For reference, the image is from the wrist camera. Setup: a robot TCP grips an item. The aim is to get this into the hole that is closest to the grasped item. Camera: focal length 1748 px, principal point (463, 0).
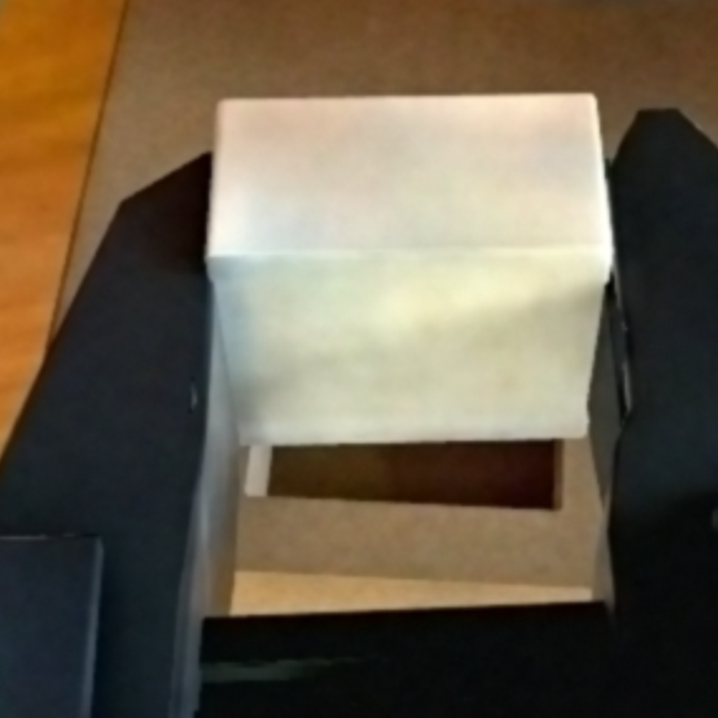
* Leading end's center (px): (410, 365)
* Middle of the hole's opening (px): (408, 427)
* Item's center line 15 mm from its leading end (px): (409, 273)
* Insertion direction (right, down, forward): [-0.02, 0.66, 0.75]
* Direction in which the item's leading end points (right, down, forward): [-0.02, 0.67, 0.74]
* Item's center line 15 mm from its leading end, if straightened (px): (409, 276)
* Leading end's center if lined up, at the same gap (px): (407, 312)
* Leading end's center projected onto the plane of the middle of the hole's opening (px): (411, 478)
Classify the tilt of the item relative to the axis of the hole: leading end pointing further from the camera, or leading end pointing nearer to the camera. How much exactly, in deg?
Nearer, 1 degree
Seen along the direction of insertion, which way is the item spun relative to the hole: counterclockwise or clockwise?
It's spun counterclockwise.
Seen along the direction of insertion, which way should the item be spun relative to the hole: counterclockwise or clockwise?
It should be spun clockwise.
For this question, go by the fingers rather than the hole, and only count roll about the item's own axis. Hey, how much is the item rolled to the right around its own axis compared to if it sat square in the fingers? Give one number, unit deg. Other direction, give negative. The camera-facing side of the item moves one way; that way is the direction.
-1
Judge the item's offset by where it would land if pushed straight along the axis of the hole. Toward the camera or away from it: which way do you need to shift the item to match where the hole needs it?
Away
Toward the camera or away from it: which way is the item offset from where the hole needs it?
Toward
